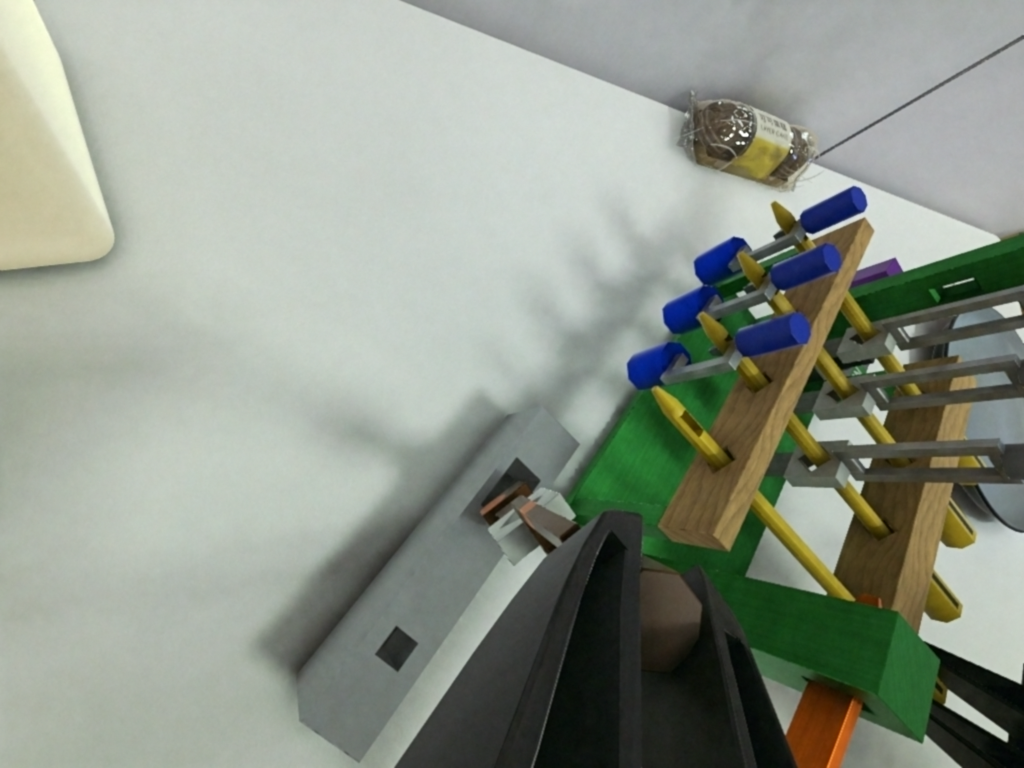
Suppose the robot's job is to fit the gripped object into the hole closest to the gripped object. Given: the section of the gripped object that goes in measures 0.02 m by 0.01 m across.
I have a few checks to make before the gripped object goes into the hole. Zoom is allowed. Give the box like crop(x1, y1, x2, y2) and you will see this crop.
crop(430, 360, 670, 600)
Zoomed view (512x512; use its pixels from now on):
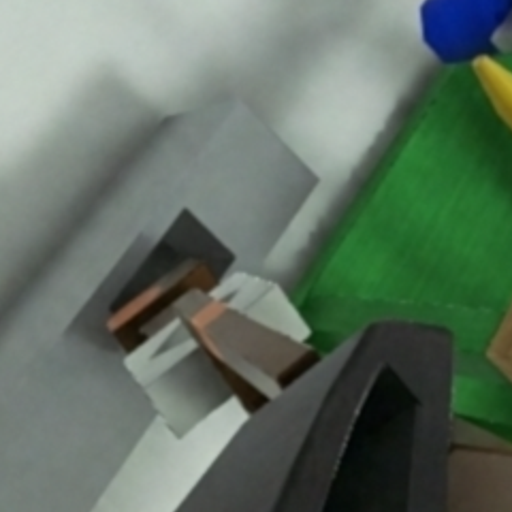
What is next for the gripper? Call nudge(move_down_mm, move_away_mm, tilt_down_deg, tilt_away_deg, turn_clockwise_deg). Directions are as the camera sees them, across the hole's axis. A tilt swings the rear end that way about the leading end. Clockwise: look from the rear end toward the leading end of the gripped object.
nudge(-5.6, 5.0, -4, 17, -13)
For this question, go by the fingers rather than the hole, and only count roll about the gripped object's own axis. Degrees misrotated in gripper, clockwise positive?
+13.0°
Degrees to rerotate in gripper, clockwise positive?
-13.0°
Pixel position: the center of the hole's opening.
[174, 282]
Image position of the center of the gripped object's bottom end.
[162, 310]
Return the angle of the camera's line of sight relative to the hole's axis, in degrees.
26.2
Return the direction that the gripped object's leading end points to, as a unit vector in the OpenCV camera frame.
[-0.15, 0.15, 0.98]
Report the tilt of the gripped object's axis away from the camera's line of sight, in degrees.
10.1
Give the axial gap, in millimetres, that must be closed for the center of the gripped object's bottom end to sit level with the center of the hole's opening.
6.8 mm
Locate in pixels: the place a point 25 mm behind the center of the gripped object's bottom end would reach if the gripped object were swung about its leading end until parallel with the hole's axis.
[227, 320]
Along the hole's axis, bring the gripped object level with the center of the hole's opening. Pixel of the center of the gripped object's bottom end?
[148, 308]
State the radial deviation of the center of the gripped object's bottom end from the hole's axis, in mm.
7.5
